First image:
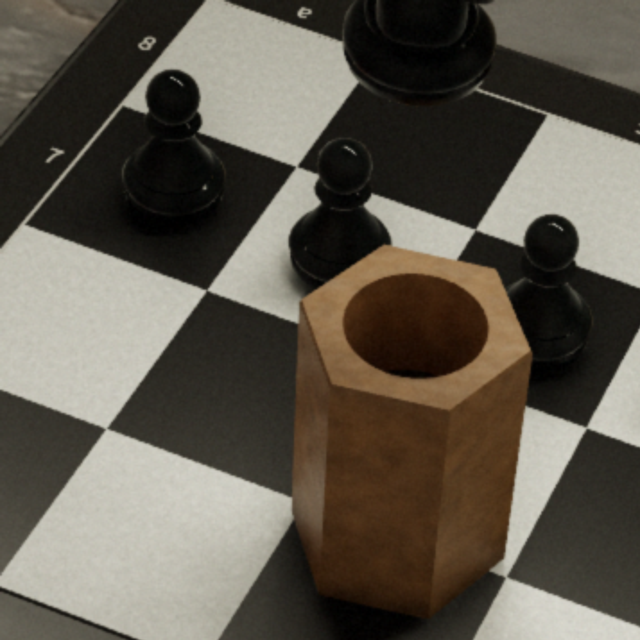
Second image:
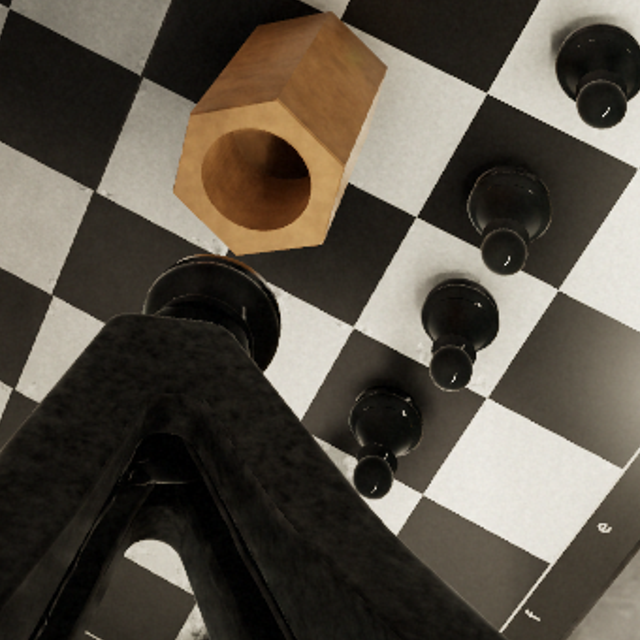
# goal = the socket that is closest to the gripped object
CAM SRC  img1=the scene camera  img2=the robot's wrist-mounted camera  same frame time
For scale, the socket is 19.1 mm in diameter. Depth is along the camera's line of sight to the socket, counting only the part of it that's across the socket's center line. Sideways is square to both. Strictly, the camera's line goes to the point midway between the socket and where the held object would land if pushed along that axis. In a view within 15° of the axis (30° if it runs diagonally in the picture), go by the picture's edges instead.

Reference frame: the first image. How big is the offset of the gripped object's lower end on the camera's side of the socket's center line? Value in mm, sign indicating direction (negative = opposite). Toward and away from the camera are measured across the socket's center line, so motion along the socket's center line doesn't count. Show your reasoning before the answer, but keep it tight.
The first image: leading end at (417, 61), socket at (416, 325)
The second image: leading end at (219, 307), socket at (255, 180)
Let g be the gap along the axis, d the offset away from the first image's camera, and s the offset to the right in the first image
s ≈ -2.6 mm
In the first image it looks 31.9 mm out along the axis: 0.69 g + 0.72 d = 31.9
In the second image it looks 4.2 mm across the axis (right is positive): 0.91 d + 0.4 s = 4.2
Solving: g = 40.2 mm, d = 5.8 mm
Final answer: -5.8
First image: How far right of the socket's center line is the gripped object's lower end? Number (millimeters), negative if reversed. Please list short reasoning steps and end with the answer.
Leading end at (417, 61), socket at (416, 325)
Gap along the axis ≈ 40.1 mm
Pushed straight in, it lands at (399, 292)
Its miss has a component of 19.6 px left
Scale that way ≈ 7.62 px/mm
Offset = 19.6 / 7.62 = 2.6 mm
Final answer: -2.6
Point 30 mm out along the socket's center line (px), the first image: (430, 157)
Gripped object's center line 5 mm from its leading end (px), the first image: (420, 29)
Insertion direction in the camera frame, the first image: [-0.14, 0.67, 0.73]
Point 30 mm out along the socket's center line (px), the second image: (200, 276)
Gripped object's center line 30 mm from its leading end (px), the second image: (142, 463)
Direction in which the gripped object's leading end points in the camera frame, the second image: [0.26, -0.35, 0.90]
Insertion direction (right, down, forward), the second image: [0.27, -0.34, 0.90]
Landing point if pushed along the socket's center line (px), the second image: (289, 172)
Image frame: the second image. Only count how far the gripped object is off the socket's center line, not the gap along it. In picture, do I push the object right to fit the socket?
No
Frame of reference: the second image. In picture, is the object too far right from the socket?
Yes
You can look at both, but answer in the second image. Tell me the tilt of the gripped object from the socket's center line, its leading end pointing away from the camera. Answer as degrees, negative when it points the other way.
0
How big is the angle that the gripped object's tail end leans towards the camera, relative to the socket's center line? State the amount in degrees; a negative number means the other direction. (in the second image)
0
